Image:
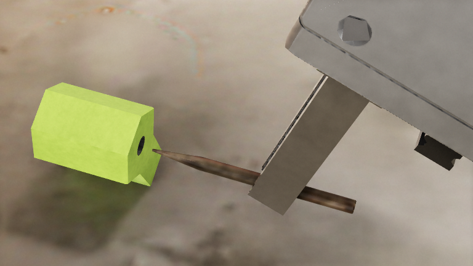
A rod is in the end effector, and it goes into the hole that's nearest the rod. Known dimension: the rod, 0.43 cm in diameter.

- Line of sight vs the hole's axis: 75.6 deg

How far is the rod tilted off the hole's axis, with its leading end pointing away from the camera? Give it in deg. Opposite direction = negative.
+0.8
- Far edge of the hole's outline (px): (143, 146)
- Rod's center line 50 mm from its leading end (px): (306, 193)
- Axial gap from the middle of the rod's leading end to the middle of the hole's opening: 4.7 mm
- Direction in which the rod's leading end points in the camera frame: [-0.95, -0.26, 0.17]
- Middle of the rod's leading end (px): (152, 149)
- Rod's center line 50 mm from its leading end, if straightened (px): (306, 193)

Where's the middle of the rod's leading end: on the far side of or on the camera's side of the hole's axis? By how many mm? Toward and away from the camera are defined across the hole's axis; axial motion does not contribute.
Camera's side, 2.9 mm

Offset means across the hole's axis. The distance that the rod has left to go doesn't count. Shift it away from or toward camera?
Away
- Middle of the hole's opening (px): (141, 145)
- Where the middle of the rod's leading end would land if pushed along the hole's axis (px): (138, 145)
